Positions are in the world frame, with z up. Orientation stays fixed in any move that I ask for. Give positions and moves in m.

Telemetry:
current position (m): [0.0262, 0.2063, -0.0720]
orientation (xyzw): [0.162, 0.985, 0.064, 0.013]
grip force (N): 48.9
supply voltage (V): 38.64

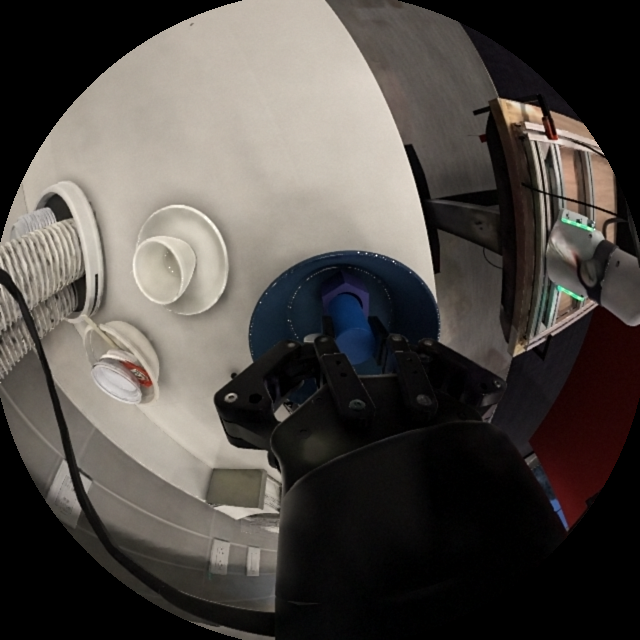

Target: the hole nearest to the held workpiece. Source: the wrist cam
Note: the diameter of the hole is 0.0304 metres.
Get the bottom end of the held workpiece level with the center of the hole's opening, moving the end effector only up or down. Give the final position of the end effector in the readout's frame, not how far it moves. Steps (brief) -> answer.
Now at [0.0262, 0.2063, -0.0720]
Move by [0.0000, 0.0000, -0.0024]
x: 0.0262 + 0.0000 = 0.0262
y: 0.2063 + 0.0000 = 0.2063
z: -0.0720 - 0.0024 = -0.0744
Answer: [0.0262, 0.2063, -0.0744]

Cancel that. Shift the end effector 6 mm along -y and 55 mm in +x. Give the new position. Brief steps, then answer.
Now at [0.0262, 0.2063, -0.0720]
Move by [0.0550, -0.0060, 0.0000]
x: 0.0262 + 0.0550 = 0.0812
y: 0.2063 - 0.0060 = 0.2003
z: -0.0720 + 0.0000 = -0.0720
Answer: [0.0812, 0.2003, -0.0720]
